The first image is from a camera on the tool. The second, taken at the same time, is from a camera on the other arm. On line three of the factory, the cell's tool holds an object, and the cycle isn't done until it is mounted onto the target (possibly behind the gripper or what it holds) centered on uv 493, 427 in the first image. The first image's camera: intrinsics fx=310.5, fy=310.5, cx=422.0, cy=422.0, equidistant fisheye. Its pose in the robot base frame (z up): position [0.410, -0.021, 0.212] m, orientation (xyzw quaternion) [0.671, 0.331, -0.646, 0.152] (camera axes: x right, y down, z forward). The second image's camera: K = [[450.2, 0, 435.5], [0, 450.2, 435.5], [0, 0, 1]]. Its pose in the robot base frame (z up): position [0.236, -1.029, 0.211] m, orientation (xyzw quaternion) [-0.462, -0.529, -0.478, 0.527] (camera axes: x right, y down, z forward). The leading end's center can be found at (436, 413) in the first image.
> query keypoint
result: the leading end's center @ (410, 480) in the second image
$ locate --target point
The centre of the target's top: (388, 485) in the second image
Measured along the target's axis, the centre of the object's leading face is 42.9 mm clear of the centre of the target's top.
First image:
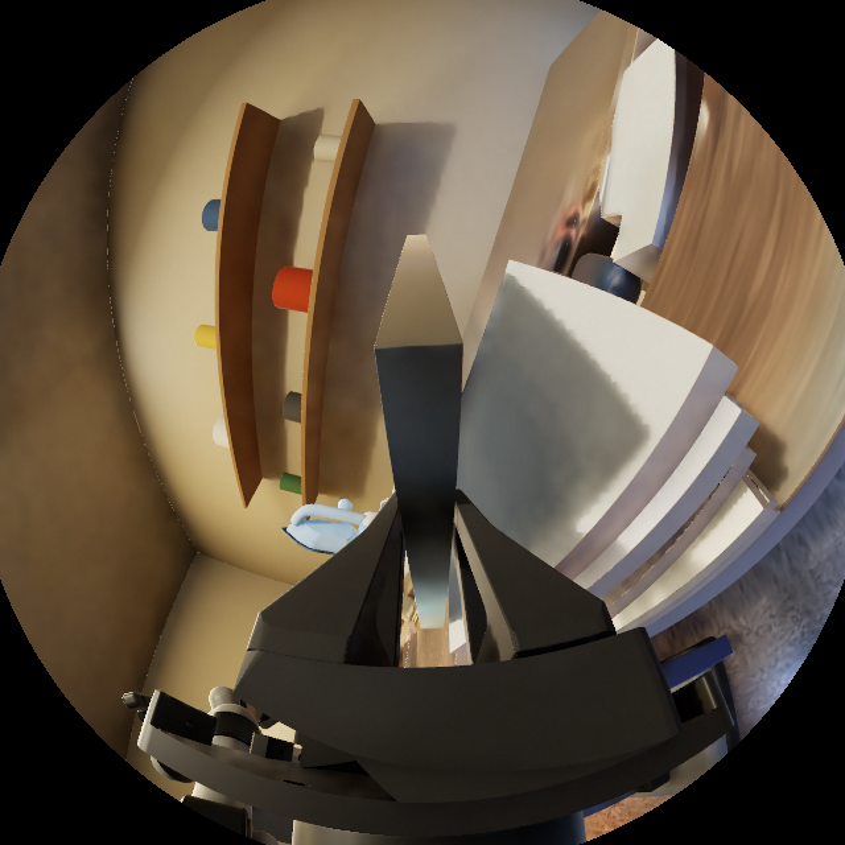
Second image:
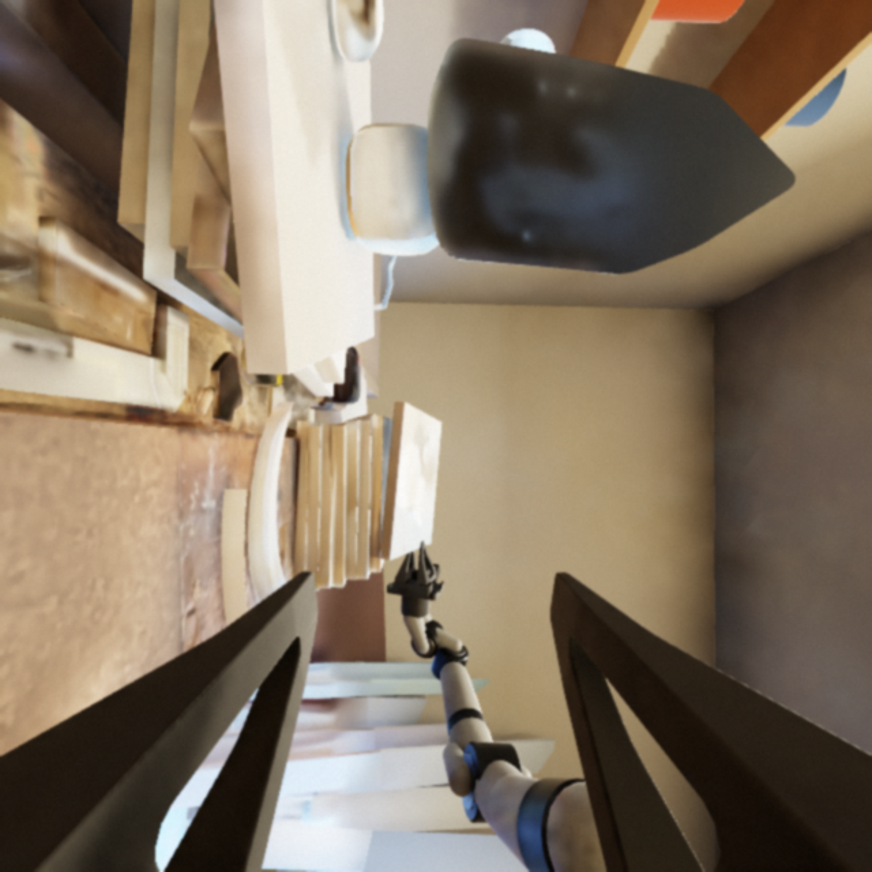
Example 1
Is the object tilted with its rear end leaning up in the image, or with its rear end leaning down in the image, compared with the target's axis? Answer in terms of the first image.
down
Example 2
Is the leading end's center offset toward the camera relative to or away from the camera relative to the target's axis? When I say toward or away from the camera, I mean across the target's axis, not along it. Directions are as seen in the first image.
away
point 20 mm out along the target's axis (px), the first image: (468, 421)
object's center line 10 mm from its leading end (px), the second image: (415, 480)
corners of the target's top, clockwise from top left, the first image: (508, 258), (714, 343), (449, 654), (442, 444)
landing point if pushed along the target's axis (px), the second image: (387, 479)
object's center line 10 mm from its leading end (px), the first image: (423, 413)
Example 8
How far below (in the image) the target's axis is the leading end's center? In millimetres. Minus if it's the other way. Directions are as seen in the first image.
-0.2
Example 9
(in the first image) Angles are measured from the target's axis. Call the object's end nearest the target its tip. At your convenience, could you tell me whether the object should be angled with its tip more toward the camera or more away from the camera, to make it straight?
Away
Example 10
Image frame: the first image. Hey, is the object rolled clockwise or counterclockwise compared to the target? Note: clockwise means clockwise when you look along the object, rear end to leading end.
clockwise
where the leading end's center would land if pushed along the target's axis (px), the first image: (487, 425)
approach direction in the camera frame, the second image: [-1.00, -0.02, -0.01]
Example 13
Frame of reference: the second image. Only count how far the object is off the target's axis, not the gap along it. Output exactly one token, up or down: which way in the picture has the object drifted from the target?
up
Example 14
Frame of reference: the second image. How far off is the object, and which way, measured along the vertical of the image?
11.3 mm toward the top
